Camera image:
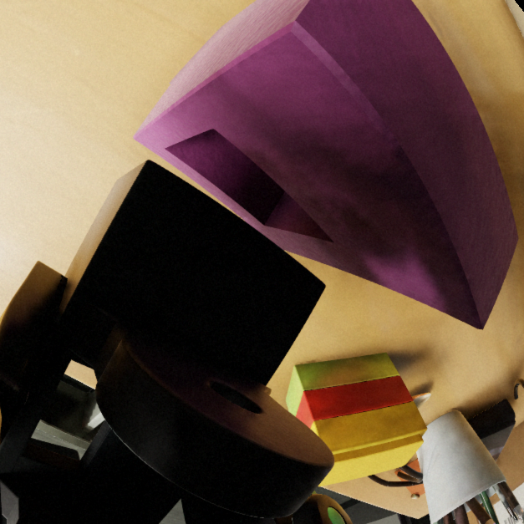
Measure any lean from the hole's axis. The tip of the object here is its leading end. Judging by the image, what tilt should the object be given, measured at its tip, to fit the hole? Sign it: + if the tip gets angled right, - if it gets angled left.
4°

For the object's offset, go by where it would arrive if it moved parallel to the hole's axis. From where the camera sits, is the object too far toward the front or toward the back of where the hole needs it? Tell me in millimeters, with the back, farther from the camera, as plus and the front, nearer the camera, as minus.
-17.1 mm
